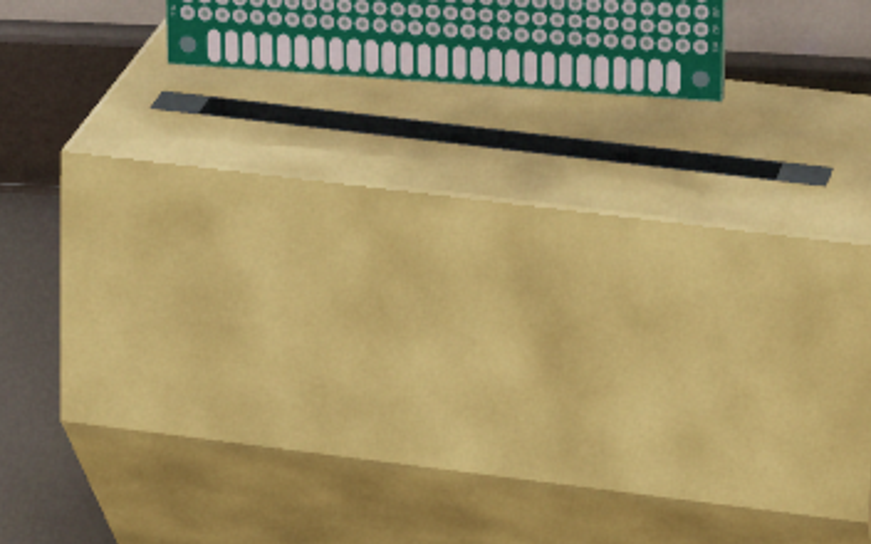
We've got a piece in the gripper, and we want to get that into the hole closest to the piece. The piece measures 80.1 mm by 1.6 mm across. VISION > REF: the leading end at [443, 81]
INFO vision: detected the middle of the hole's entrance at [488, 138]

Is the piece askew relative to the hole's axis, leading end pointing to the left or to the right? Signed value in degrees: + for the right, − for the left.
+2
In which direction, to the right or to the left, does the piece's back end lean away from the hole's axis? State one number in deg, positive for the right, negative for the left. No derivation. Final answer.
-2
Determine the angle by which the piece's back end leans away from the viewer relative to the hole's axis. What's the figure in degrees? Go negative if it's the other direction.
+2
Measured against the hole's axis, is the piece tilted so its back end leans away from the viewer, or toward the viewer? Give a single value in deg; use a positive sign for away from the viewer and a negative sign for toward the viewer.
+2
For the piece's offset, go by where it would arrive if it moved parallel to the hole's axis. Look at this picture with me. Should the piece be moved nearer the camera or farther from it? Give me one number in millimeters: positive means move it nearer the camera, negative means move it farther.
-13 mm
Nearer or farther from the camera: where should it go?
farther
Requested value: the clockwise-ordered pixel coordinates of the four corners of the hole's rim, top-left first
[209, 97], [783, 163], [775, 179], [198, 113]
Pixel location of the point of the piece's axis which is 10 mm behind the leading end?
[442, 14]
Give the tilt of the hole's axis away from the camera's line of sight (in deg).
68
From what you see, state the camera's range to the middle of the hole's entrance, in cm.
76.4 cm
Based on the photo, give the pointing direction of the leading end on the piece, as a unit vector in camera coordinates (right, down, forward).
[0.00, 0.91, 0.40]
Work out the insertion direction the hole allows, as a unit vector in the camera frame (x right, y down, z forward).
[-0.04, 0.90, 0.44]
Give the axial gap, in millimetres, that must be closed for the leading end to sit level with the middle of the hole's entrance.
14 mm
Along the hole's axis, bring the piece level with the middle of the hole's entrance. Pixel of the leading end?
[440, 170]
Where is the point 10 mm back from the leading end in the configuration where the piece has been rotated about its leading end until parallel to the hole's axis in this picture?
[445, 15]
